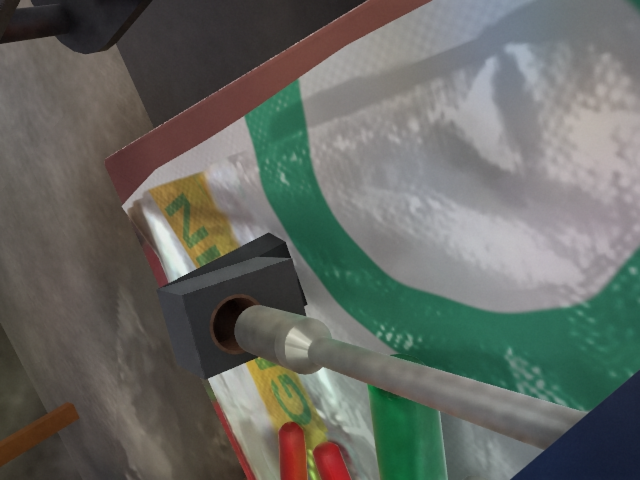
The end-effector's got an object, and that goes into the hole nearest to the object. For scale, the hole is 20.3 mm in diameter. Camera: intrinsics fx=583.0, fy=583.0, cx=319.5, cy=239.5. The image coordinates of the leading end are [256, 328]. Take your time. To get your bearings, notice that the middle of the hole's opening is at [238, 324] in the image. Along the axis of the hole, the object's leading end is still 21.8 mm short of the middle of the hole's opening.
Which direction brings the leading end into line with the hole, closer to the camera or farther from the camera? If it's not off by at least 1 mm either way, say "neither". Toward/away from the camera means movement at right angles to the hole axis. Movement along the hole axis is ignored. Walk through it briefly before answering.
Leading end at [256, 328], hole at [238, 324]
Gap along the axis ≈ 21.8 mm
Pushed straight in, it lands at [231, 321]
Its miss has a component of 7.1 px closer to the camera
Scale that way ≈ 2.4 px/mm
Offset = 7.1 / 2.4 = 3.0 mm
Answer: Farther
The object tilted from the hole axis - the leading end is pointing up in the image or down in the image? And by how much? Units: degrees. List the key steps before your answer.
Leading end at [256, 328]
50 mm back along its center line: [332, 355]
If it were straight, that would be at [334, 351]
The difference has a component of 4.9 px down in the image
At about 3.7 px/mm, that's 4.9 / 3.7 = 1.3 mm
Its tail end leans asin(1.3 / 50) = 1° that way, so its leading end points up in the image
Answer: 1° up
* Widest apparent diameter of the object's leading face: 49 px
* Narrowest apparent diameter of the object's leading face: 43 px
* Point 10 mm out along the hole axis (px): [249, 327]
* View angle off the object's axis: 26°
